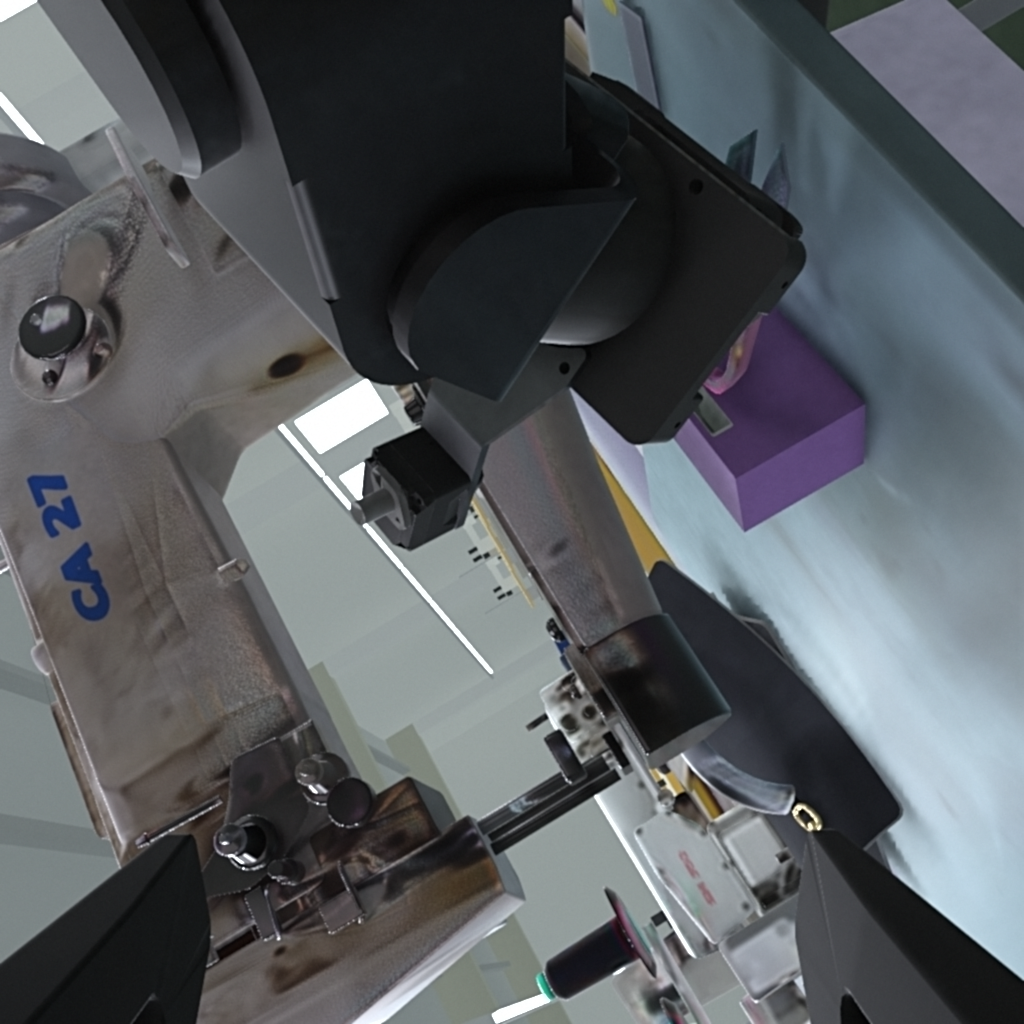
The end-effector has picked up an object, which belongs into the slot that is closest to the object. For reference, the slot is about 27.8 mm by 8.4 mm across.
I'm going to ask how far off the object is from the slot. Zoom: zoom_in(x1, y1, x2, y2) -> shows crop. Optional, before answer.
zoom_in(650, 340, 770, 460)
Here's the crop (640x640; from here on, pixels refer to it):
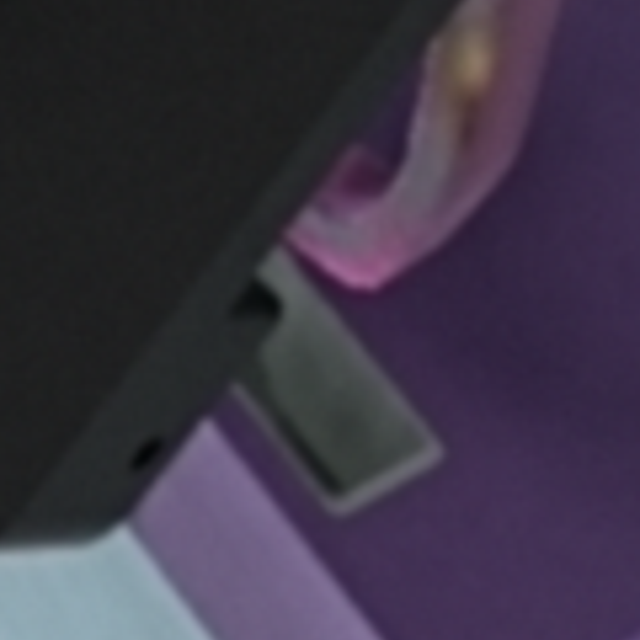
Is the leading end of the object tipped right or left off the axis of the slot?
Left
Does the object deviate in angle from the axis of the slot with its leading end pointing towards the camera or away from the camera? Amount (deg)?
Towards, 5°
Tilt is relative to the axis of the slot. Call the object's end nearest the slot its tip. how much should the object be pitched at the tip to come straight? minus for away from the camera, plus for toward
-5°
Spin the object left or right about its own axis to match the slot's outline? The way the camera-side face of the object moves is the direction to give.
Left
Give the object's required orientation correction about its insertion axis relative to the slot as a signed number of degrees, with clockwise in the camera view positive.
13°
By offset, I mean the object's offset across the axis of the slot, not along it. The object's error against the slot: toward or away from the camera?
Away
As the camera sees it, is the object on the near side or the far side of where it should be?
the far side
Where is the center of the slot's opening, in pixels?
[279, 345]
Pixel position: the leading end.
[317, 214]
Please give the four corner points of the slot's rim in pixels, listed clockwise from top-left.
[131, 249], [229, 193], [433, 445], [331, 504]
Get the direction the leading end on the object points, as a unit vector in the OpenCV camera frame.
[-0.01, 0.60, 0.80]
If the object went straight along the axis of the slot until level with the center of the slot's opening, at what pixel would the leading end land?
[332, 294]
